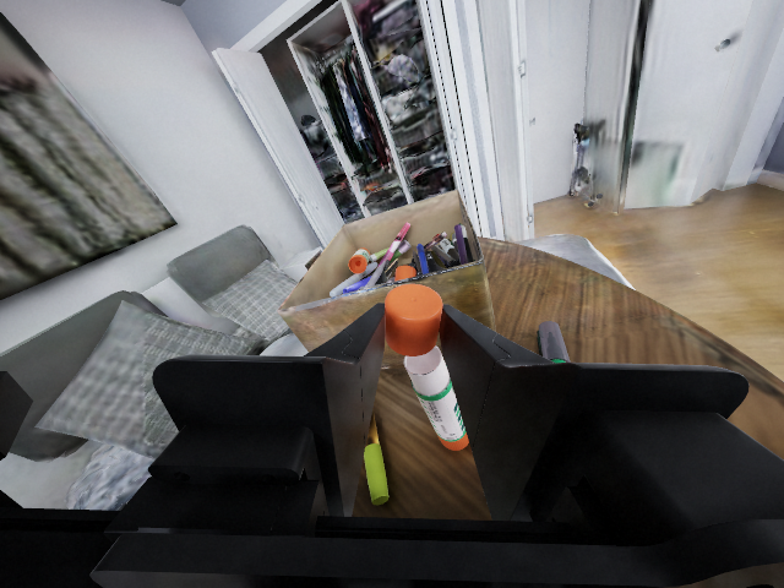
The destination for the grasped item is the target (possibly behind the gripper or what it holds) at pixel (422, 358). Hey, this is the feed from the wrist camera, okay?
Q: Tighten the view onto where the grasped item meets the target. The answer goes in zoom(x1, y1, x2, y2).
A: zoom(330, 260, 490, 420)
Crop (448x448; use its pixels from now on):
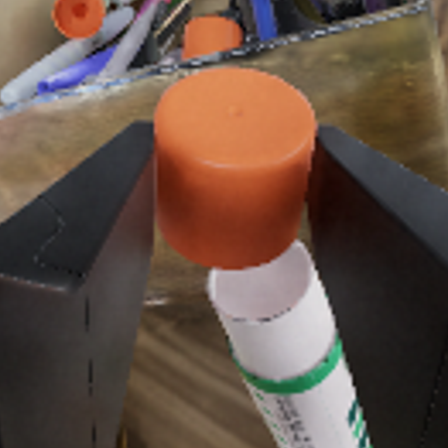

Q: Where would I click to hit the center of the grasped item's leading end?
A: [227, 211]

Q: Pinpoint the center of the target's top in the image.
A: [258, 275]

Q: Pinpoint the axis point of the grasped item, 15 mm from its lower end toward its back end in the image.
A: [232, 149]

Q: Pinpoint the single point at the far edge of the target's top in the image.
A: [242, 237]

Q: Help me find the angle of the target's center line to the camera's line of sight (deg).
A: 40.5

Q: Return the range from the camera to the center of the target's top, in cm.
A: 14.3 cm

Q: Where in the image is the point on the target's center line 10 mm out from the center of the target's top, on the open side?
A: [245, 244]

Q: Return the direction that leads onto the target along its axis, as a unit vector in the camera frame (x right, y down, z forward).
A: [0.34, 0.77, 0.54]

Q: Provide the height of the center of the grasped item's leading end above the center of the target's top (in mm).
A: 26.7

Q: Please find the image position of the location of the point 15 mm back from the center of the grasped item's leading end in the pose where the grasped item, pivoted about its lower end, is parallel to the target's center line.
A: [200, 150]

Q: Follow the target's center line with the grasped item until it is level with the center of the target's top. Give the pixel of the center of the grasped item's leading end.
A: [266, 301]

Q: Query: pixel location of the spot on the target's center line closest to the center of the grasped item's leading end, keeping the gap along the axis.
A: [220, 186]

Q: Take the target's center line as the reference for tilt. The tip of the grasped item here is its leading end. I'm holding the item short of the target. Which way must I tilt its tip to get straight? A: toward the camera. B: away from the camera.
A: A

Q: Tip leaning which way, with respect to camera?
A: Away from the camera.

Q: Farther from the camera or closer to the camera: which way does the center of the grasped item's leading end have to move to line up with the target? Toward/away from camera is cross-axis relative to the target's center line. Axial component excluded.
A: farther

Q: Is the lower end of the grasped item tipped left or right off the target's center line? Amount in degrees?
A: 18.8° left

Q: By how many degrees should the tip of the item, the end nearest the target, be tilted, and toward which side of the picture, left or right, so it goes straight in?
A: 18.8° to the right
